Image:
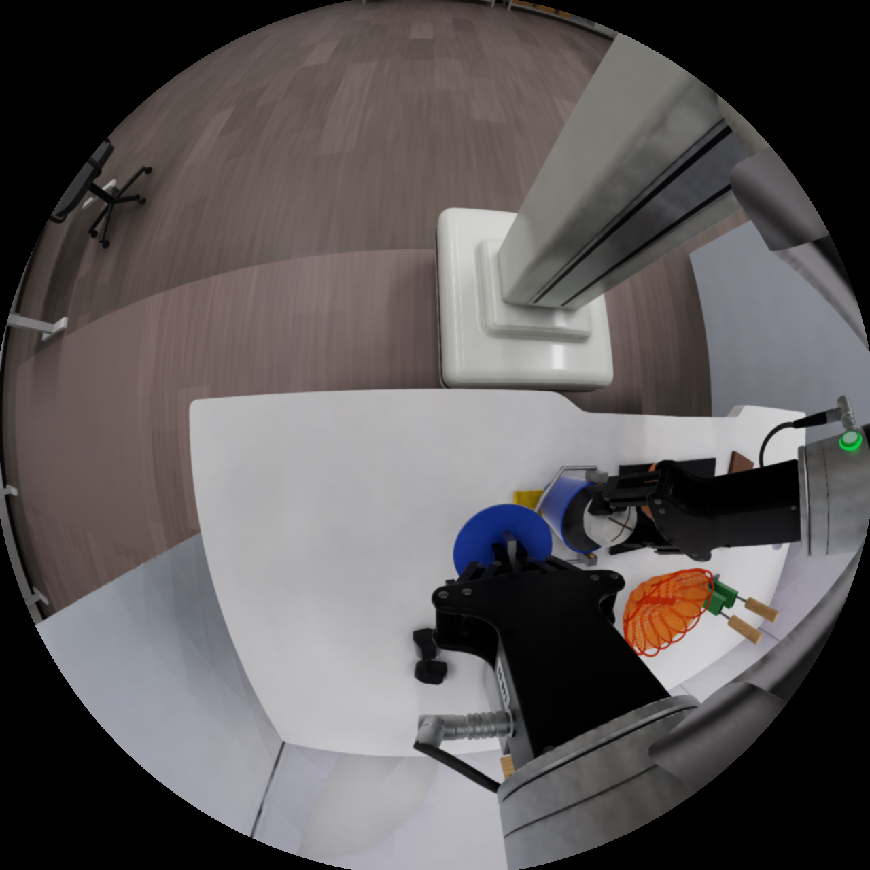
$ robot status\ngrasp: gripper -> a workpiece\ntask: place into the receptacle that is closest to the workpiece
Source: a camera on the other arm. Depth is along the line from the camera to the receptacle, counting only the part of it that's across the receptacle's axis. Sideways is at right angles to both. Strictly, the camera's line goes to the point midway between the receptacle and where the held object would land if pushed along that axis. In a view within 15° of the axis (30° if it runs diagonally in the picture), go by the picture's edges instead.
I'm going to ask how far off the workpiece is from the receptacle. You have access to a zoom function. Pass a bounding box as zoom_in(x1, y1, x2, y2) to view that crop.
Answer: zoom_in(530, 450, 670, 590)
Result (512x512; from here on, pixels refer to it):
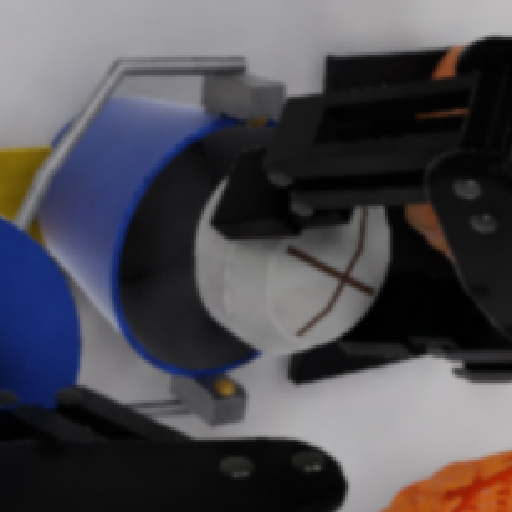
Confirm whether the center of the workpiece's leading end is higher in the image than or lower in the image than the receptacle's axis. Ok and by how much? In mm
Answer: higher, 7 mm
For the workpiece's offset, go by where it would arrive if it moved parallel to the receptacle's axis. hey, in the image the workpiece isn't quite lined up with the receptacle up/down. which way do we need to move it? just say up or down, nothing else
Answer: down
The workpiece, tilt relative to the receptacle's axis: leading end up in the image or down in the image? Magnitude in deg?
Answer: up, 1°
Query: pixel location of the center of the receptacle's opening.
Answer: (230, 251)
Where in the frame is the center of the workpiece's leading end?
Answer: (259, 231)
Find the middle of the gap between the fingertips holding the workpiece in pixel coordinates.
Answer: (307, 257)
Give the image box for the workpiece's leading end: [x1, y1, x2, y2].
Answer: [192, 152, 322, 306]
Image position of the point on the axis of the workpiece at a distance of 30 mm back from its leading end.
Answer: (333, 272)
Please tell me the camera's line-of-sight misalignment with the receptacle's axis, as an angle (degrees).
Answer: 38°
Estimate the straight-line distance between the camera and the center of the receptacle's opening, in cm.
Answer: 28.1 cm
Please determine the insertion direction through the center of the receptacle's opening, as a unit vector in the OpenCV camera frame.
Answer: [-0.06, -0.05, 1.00]
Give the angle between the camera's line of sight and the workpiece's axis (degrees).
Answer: 39°
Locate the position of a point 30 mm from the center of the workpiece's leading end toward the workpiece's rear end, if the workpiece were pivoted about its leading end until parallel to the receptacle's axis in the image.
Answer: (334, 269)
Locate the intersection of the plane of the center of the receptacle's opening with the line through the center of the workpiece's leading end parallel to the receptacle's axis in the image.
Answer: (238, 220)
